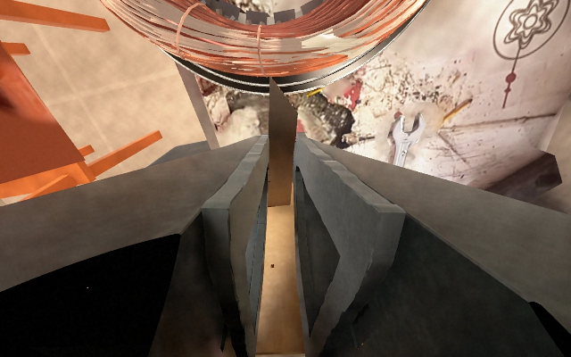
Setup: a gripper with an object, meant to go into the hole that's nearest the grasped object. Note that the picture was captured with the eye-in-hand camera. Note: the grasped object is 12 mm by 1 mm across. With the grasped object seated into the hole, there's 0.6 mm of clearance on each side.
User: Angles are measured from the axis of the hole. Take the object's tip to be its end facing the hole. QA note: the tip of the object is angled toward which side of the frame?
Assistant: Left
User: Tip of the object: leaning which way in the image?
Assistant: Left
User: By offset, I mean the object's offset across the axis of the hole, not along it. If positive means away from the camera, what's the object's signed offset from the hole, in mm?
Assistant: -3.9 mm
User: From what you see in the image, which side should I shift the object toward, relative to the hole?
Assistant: The left
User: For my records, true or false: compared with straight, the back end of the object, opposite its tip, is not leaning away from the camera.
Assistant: True
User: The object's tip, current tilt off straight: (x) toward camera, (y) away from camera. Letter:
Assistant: y
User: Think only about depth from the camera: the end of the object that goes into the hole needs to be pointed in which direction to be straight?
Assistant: Toward the camera
